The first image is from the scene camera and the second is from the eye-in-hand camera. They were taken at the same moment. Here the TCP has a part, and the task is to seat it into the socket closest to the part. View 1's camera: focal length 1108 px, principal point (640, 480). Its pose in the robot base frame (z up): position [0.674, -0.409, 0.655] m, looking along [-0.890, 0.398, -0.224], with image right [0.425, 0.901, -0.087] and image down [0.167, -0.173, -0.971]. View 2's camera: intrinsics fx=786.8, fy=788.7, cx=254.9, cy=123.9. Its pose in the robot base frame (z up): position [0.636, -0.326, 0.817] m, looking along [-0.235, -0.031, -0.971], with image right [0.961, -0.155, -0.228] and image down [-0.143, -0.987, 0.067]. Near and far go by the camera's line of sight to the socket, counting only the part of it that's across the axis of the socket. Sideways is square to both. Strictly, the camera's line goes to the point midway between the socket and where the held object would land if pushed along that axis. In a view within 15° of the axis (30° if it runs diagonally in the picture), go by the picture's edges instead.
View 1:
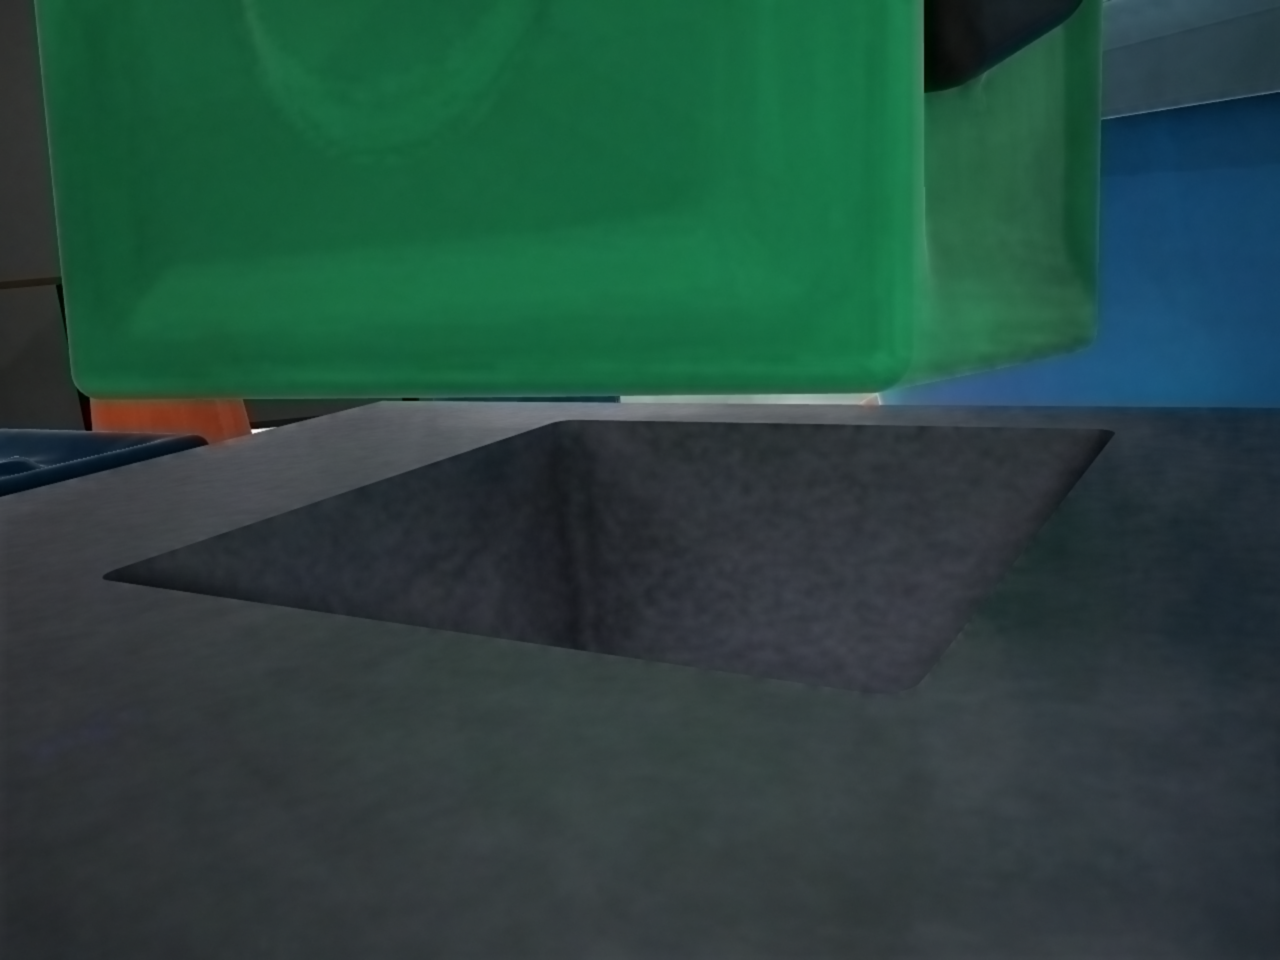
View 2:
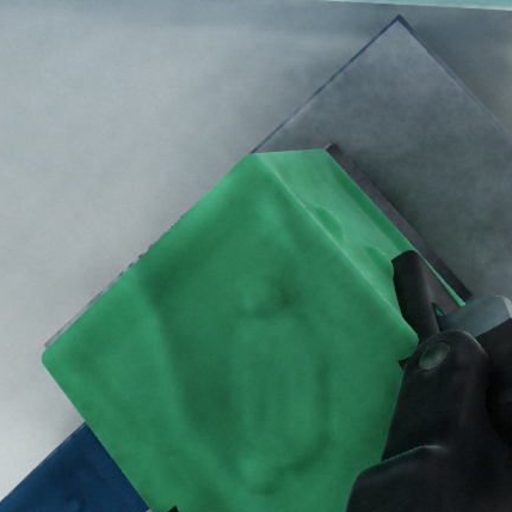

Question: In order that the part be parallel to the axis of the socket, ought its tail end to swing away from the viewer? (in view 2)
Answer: Yes
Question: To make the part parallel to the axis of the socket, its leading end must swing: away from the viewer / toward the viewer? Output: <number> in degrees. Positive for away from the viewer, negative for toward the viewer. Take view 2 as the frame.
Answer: -1.8
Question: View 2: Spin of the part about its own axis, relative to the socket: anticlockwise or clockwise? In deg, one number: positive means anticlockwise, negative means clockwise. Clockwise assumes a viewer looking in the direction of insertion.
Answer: 1.2
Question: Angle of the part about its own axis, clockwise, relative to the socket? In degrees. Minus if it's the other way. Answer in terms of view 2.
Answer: -1.2
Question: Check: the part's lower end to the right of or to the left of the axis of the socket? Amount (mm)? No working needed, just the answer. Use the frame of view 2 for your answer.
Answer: 0.5 mm left
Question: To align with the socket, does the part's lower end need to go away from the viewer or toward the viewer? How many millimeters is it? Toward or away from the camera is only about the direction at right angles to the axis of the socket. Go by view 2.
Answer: 0.4 mm toward
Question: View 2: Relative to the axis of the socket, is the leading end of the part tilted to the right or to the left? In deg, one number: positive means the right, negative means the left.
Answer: 5.9
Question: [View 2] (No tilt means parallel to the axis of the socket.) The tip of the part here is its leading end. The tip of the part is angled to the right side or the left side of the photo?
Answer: It is angled to the right side.
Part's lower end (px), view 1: (642, 374)
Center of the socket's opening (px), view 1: (656, 495)
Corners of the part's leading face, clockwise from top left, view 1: (62, 402), (546, 365), (1101, 352), (900, 397)
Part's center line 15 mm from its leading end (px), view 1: (634, 161)
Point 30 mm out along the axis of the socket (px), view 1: (619, 66)
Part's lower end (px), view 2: (316, 315)
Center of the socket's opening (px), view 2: (324, 303)
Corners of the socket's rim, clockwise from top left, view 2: (168, 287), (332, 139), (496, 320), (316, 462)
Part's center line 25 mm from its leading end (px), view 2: (286, 343)
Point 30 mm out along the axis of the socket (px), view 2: (303, 346)
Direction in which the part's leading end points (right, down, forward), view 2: [0.30, 0.01, 0.95]
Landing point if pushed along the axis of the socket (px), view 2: (321, 303)
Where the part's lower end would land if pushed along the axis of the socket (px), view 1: (652, 494)
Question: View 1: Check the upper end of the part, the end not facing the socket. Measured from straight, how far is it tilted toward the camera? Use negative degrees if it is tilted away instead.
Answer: -5.5°
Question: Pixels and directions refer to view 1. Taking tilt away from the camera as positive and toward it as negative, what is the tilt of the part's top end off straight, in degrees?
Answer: +5.5°
